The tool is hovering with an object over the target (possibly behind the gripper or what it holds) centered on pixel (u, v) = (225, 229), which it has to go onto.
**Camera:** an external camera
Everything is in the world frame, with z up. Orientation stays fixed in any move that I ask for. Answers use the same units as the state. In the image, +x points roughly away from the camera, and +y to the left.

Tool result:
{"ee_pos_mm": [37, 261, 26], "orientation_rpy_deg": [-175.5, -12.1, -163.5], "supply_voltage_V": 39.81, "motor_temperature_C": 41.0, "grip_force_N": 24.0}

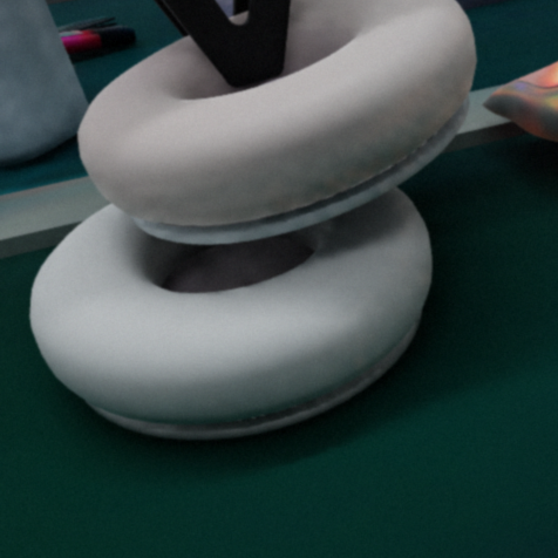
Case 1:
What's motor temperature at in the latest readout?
41.0 C
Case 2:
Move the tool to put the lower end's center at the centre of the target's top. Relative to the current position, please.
[-21, 18, -11]
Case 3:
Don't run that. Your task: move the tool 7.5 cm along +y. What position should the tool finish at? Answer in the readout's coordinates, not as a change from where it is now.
[37, 336, 26]
